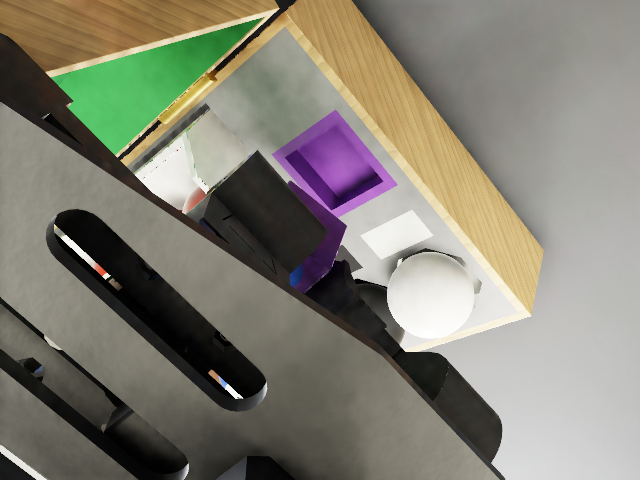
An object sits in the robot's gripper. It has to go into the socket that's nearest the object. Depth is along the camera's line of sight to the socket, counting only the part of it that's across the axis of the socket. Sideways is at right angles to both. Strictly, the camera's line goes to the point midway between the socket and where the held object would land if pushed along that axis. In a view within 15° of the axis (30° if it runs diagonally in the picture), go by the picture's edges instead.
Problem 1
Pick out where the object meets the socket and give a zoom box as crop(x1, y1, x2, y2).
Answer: crop(230, 70, 450, 290)
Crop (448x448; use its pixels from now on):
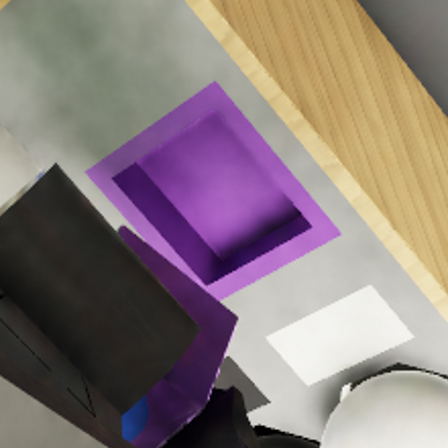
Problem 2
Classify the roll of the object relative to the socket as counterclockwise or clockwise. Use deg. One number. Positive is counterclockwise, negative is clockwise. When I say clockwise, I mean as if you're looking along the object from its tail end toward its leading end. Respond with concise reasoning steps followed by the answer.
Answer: Across its leading end, its midline runs from (80, 267) to (196, 358)
Matched to the socket, that would run from (90, 259) to (186, 365)
So it's rolled about 11° counterclockwise
Answer: 11
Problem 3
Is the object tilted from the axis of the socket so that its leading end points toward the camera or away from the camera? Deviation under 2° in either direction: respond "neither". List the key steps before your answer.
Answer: If it were straight, the object would be seen about 45° from end-on
It's seen about 38° from end-on
Its tail end leans 45 - 38 = 7° toward the camera, so its leading end points away from the camera
Answer: Away
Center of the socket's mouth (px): (210, 202)
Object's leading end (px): (139, 313)
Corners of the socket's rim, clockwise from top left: (110, 176), (215, 108), (314, 229), (205, 287)
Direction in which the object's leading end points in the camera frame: [0.25, -0.57, 0.79]
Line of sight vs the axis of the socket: 39°
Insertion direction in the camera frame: [0.36, -0.60, 0.71]
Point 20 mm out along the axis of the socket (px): (165, 271)
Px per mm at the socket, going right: 6.1
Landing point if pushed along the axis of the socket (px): (212, 202)
